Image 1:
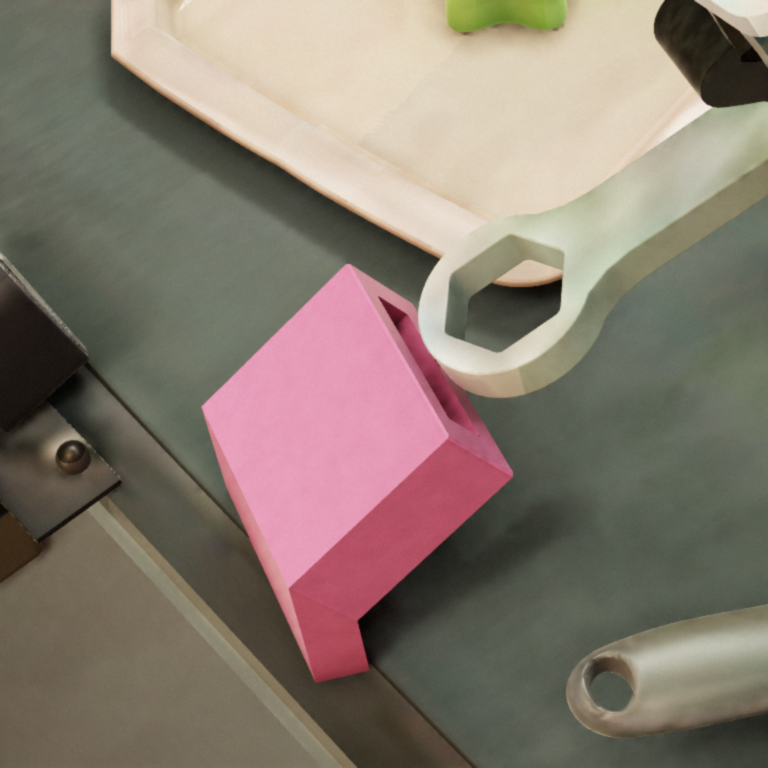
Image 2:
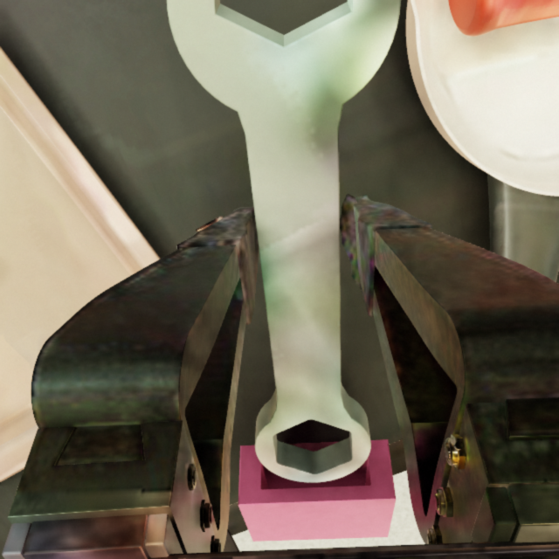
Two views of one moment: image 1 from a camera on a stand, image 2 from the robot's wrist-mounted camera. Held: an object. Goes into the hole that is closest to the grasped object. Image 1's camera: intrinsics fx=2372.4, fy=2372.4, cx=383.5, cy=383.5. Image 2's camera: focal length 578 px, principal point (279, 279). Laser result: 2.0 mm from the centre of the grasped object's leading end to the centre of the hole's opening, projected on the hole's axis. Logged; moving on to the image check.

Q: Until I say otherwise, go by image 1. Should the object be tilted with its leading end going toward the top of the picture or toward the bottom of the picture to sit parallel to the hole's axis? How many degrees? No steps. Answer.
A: Down, 10 degrees
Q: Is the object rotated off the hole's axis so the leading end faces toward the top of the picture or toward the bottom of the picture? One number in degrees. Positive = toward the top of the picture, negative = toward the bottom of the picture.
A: 10
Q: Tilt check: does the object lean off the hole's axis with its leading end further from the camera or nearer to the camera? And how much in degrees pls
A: Nearer, 10 degrees
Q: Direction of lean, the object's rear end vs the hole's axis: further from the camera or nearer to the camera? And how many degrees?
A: Further, 10 degrees
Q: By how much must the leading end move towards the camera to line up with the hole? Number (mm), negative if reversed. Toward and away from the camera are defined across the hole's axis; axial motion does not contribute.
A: 0
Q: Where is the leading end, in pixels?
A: (434, 357)
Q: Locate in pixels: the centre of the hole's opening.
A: (427, 364)
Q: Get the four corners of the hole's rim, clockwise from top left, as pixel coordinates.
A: (377, 295), (408, 314), (480, 437), (448, 418)
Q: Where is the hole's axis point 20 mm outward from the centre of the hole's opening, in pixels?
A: (500, 295)
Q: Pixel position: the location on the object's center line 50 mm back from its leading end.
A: (648, 214)
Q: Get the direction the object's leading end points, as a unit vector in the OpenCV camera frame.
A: [-0.83, 0.55, 0.10]
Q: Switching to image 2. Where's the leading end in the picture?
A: (314, 470)
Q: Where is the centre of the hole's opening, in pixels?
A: (314, 472)
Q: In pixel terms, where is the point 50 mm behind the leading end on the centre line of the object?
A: (308, 367)
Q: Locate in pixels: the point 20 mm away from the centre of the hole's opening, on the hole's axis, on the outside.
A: (312, 449)
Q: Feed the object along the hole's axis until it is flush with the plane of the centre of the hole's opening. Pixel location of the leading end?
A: (314, 473)
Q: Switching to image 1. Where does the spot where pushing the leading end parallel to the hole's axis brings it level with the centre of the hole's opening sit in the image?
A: (427, 364)
